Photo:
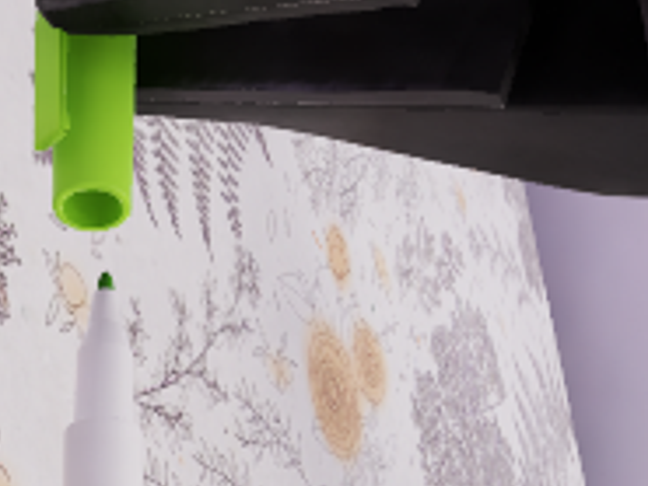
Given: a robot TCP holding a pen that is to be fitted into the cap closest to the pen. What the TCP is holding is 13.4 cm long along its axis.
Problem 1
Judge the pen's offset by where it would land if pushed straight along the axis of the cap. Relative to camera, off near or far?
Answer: Near
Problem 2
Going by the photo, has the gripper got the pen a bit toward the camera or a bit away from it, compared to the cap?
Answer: A bit toward the camera, 3.7 mm.
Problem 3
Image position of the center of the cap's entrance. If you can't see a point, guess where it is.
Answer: (91, 208)
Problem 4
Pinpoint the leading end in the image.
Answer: (106, 271)
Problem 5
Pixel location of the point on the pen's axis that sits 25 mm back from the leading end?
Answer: (103, 443)
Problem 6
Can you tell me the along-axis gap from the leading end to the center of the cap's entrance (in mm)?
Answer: 12.2 mm
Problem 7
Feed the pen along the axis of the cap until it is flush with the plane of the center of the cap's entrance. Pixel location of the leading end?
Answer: (107, 192)
